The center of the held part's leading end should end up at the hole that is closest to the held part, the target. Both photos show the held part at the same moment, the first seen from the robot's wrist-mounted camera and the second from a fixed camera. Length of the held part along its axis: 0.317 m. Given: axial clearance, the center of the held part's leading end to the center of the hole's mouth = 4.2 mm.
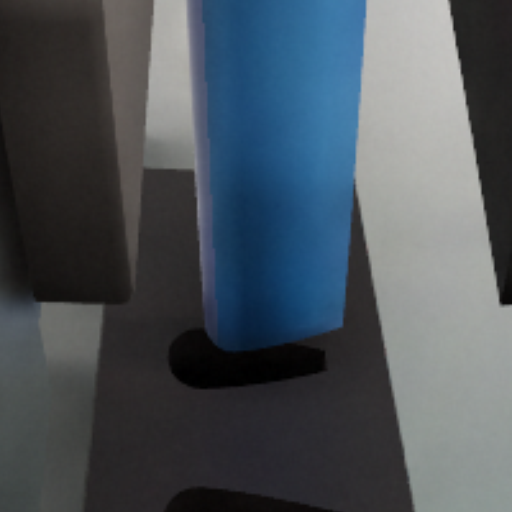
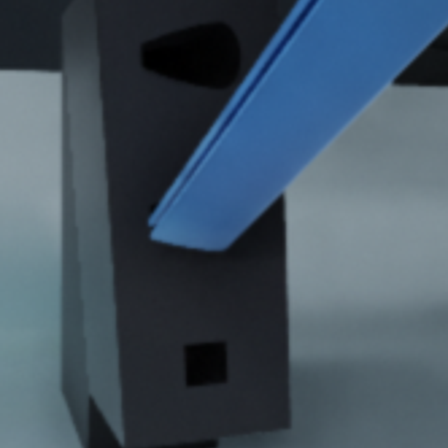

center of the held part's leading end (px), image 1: (273, 317)
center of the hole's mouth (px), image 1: (246, 359)
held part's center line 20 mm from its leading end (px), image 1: (274, 203)
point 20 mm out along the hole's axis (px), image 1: (258, 192)
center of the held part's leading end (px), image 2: (191, 227)
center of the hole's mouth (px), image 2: (199, 215)
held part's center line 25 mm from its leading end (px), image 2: (244, 163)
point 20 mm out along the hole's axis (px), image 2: (235, 222)
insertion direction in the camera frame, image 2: [-0.31, -0.19, 0.93]
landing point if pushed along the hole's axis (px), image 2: (185, 225)
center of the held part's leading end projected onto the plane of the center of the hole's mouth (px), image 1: (270, 350)
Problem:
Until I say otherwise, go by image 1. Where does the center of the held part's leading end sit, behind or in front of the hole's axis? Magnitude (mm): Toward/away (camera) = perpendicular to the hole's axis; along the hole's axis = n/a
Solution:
2 mm behind
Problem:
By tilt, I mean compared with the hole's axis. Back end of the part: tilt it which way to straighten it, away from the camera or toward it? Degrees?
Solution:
Away from the camera, 22°
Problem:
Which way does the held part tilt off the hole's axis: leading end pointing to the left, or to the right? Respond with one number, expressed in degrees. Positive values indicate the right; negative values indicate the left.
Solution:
+2
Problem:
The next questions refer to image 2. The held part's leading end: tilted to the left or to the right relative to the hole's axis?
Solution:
left
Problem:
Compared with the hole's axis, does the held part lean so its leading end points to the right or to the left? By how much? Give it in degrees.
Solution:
3° left
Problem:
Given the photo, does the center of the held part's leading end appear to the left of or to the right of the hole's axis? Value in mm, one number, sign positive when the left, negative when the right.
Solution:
+2
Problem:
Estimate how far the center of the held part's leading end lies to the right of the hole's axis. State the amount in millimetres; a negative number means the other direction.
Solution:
-2
